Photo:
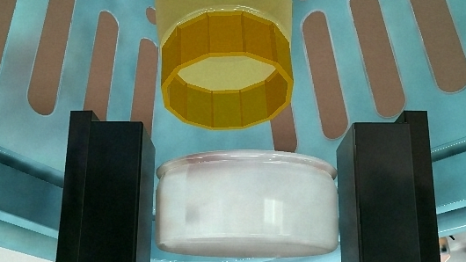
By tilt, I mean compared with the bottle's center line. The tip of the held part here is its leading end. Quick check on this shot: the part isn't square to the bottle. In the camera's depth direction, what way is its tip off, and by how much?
Toward the camera, 15°

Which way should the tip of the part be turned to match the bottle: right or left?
Left

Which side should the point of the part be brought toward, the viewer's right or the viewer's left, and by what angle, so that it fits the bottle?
The viewer's left, 3°

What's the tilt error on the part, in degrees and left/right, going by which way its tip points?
3° right

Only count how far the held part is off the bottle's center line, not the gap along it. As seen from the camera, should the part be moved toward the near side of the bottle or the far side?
far

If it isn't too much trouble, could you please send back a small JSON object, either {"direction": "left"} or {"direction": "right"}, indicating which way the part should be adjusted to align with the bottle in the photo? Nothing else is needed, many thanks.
{"direction": "left"}

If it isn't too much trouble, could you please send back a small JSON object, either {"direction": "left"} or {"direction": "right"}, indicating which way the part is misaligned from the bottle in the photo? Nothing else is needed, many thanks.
{"direction": "right"}

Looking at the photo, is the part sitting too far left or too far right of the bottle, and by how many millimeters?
Too far right, 3 mm
